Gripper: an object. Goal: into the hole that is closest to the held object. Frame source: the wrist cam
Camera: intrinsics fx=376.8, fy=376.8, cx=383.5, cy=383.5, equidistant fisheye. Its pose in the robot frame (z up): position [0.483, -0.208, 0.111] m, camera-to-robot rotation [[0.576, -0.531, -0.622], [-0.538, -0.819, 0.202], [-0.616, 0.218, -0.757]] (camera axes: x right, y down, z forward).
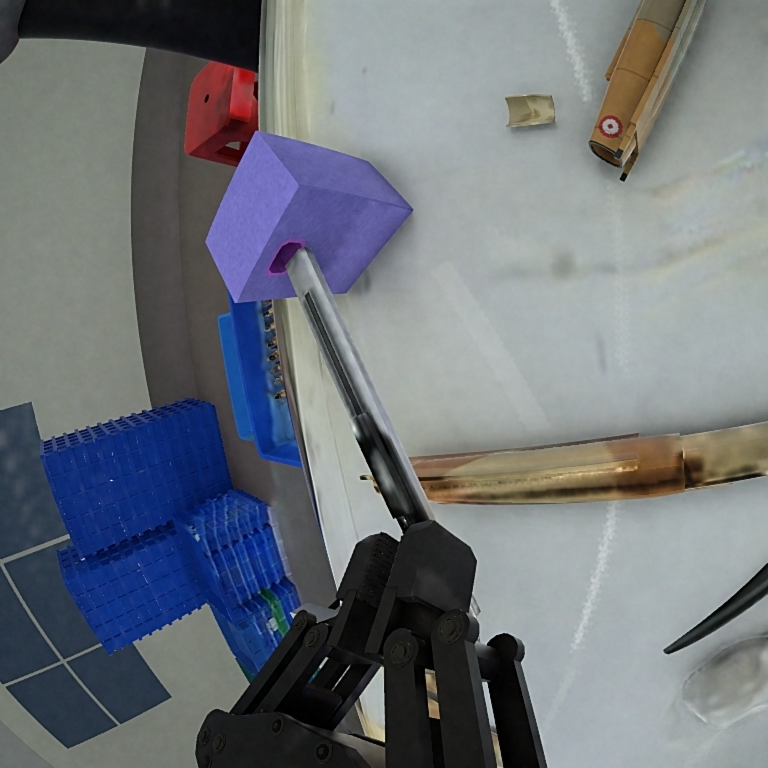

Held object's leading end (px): [298, 258]
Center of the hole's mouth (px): [285, 258]
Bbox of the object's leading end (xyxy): [284, 247, 311, 269]
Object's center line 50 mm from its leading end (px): [366, 413]
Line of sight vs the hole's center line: 54°
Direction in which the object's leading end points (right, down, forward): [-0.42, -0.89, 0.19]
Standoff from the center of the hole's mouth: 4.6 mm
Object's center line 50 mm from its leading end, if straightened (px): [390, 400]
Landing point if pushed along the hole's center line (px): [291, 248]
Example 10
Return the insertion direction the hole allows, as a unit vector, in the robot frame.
[0.00, 1.00, 0.00]
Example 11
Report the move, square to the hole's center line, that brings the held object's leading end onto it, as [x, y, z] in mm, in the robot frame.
[-4.0, 0.0, 0.2]
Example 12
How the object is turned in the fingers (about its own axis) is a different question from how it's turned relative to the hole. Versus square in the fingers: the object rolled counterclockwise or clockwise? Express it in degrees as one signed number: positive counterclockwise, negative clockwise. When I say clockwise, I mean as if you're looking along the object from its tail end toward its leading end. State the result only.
-1
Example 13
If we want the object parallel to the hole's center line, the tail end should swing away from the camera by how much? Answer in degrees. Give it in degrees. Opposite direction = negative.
-1
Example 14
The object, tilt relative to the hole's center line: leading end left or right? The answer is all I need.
Right
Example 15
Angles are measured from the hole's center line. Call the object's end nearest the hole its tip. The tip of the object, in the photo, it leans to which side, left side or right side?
right
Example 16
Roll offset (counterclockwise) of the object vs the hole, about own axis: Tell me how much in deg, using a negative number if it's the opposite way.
-3
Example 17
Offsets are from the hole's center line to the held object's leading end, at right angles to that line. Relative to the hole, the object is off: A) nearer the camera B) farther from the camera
A
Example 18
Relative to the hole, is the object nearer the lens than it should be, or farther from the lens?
Nearer
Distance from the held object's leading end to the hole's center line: 4.0 mm
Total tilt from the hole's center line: 8°
